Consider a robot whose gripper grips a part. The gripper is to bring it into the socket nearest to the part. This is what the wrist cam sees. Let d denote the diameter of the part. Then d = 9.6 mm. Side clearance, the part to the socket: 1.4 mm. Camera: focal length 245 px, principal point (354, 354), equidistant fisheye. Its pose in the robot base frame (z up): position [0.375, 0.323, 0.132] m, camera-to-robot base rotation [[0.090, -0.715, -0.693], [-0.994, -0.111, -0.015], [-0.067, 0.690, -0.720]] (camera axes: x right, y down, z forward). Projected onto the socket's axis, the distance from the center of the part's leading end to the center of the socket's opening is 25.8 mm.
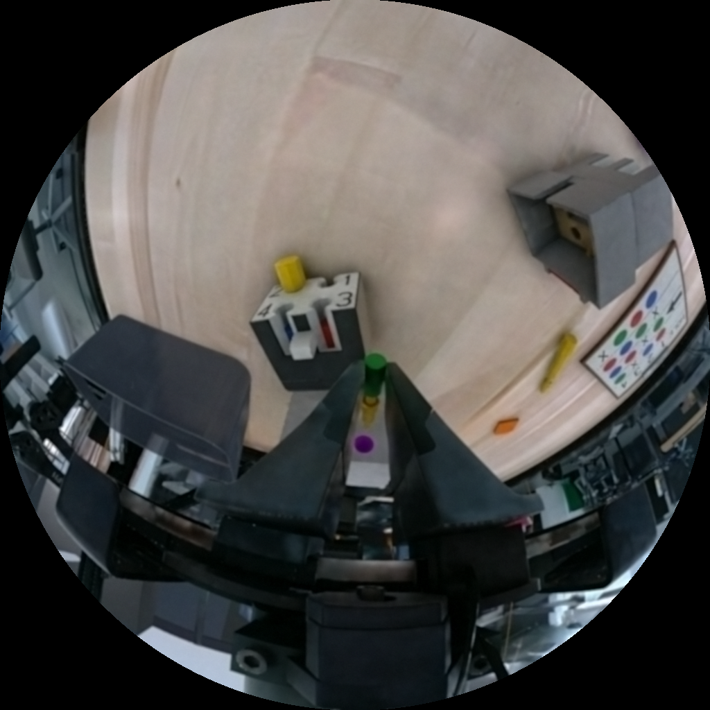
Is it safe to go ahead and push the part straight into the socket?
No. Tilt the part's back end 4° right, pivoting on its leading end. Move the part 2 mm away from the camera. Then slide it straight in.
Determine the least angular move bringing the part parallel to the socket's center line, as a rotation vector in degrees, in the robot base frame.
[0, -1, -4]
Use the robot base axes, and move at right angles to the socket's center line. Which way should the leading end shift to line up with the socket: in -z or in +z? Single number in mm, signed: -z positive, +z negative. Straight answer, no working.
2
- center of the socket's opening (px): (363, 444)
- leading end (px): (366, 428)
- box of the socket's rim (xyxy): [354, 436, 372, 452]
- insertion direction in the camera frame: [-0.09, 0.71, 0.69]
